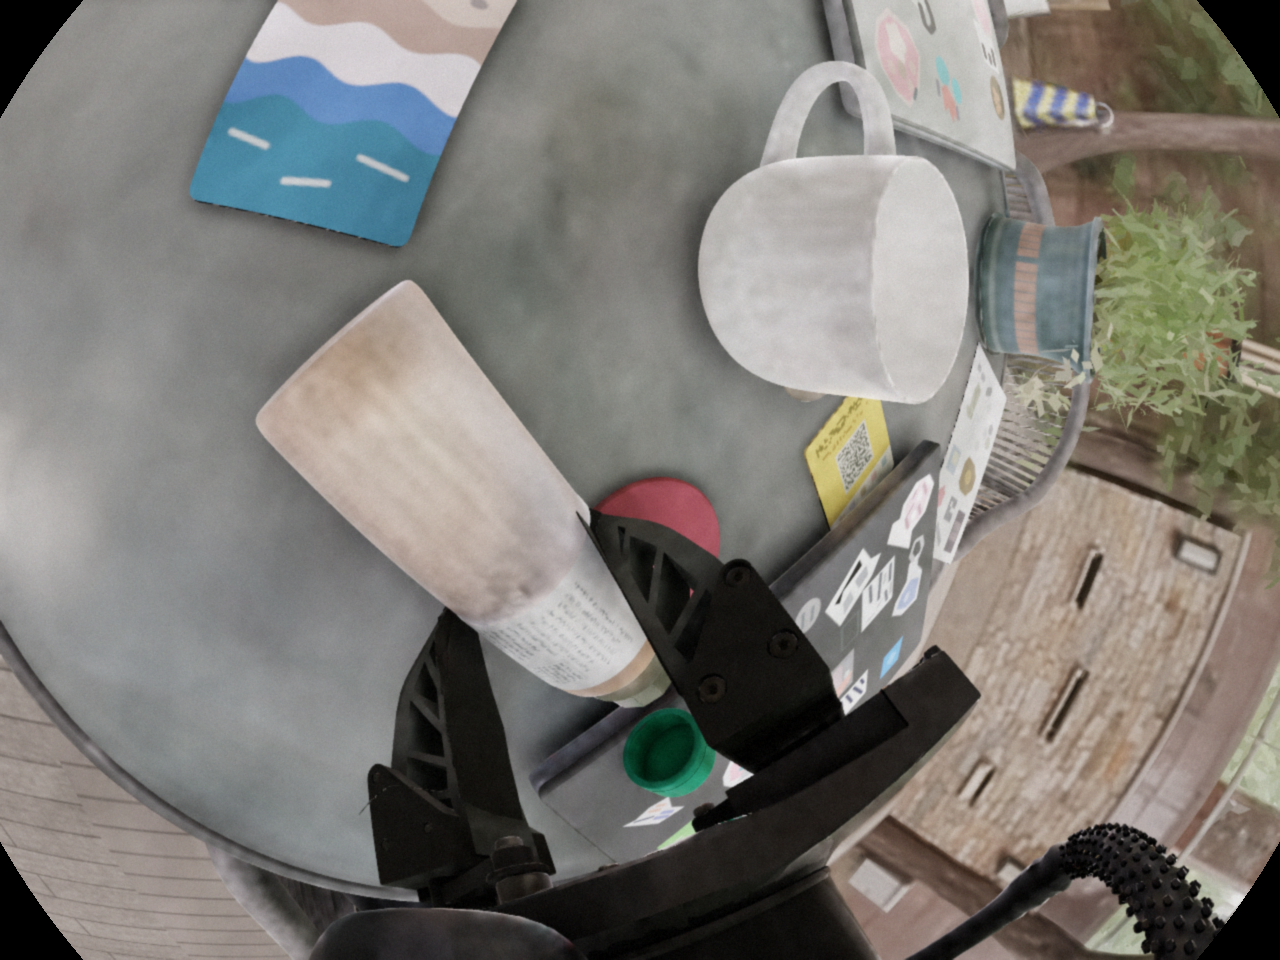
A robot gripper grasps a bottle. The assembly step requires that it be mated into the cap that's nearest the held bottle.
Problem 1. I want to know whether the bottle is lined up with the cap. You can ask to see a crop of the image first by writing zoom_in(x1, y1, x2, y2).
zoom_in(390, 340, 890, 840)
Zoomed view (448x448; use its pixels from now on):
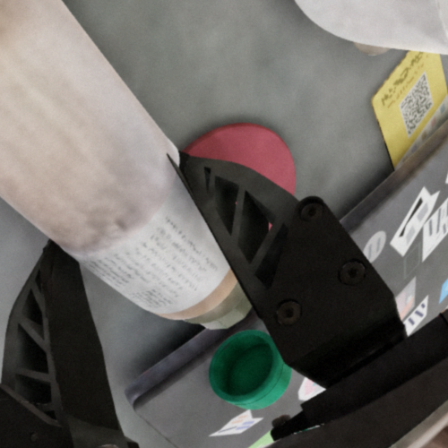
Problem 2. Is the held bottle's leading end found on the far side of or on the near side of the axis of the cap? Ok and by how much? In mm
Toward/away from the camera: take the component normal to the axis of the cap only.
8.5 mm to the far side
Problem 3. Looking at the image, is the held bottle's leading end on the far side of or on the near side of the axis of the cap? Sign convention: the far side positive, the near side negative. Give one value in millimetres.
8.5
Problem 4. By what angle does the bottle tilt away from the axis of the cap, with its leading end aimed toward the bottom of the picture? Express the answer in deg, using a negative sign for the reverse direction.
-1
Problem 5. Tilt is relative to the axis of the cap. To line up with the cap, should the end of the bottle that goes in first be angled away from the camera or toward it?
toward
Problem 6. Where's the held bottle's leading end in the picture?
[223, 295]
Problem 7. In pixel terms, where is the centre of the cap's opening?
[242, 364]
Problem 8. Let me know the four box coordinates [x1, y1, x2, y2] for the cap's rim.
[213, 335, 272, 395]
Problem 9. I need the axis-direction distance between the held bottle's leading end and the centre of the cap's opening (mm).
34.3
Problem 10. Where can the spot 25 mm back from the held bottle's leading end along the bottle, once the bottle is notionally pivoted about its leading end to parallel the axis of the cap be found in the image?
[192, 267]
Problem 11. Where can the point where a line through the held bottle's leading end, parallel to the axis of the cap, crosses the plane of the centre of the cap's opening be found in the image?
[257, 326]
